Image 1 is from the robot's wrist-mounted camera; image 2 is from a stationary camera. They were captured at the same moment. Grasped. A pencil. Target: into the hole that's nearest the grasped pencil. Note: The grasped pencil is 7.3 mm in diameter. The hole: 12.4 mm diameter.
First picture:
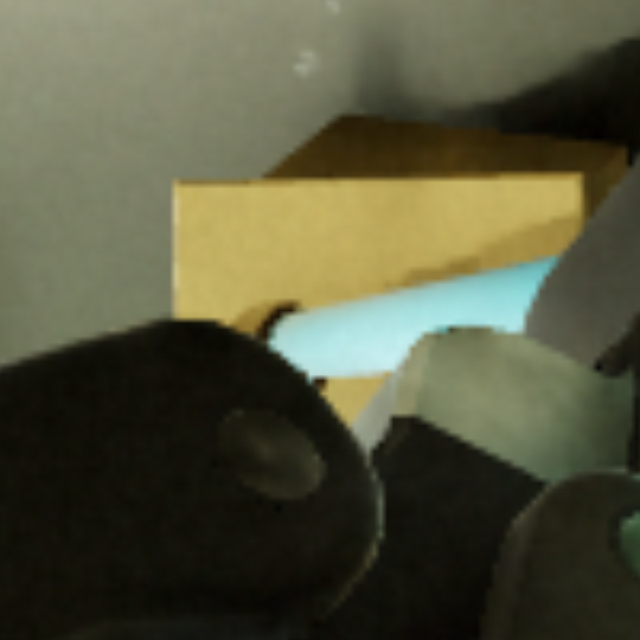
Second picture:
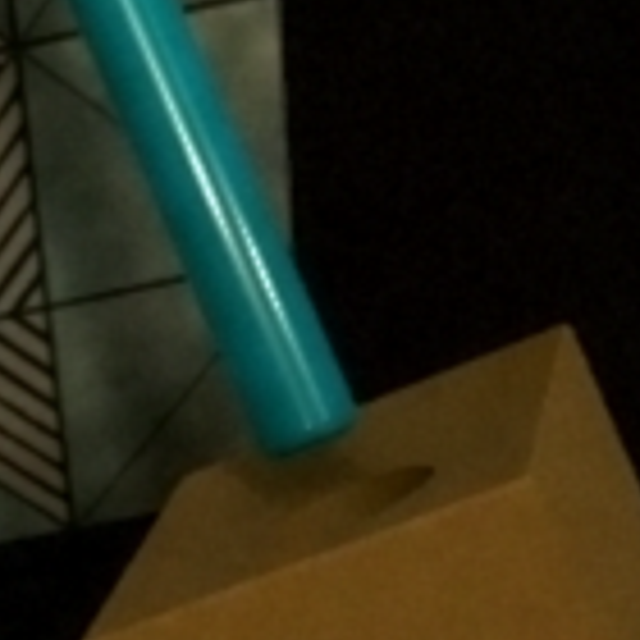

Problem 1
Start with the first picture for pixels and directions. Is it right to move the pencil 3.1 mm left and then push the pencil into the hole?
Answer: Not yet. Tilt the pencil's rear end 18.0° left and 3.3° down in the image, pivoting on its leading end. Then make that move, and slide it straight in.
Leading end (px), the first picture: (302, 345)
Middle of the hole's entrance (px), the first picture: (277, 356)
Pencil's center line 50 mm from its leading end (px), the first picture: (419, 327)
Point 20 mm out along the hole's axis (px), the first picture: (255, 363)
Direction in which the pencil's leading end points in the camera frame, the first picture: [-0.22, 0.13, 0.97]
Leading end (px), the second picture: (315, 447)
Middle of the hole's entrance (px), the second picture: (351, 504)
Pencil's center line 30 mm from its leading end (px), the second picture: (156, 80)
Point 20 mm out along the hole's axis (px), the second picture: (237, 253)
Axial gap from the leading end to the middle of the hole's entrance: 4.2 mm
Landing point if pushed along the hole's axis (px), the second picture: (339, 499)
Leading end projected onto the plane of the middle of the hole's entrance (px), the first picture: (306, 344)
